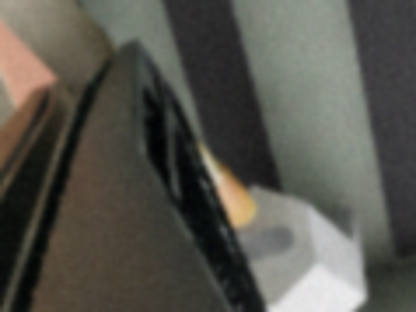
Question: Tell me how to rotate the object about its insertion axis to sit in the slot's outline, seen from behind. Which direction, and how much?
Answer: Clockwise, 7 degrees
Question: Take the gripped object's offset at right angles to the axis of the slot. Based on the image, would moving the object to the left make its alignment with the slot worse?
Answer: Yes
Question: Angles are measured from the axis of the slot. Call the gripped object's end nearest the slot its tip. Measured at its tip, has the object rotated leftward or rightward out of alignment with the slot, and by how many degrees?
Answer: Rightward, 4°
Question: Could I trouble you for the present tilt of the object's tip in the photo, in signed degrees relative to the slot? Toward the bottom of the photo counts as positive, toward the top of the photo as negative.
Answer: +12°
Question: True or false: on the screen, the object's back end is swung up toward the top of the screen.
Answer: True
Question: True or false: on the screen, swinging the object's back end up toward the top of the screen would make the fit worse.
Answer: True
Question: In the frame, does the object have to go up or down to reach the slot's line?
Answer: It has to go down in the frame.
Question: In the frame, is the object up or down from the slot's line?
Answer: It's up from the line in the frame.
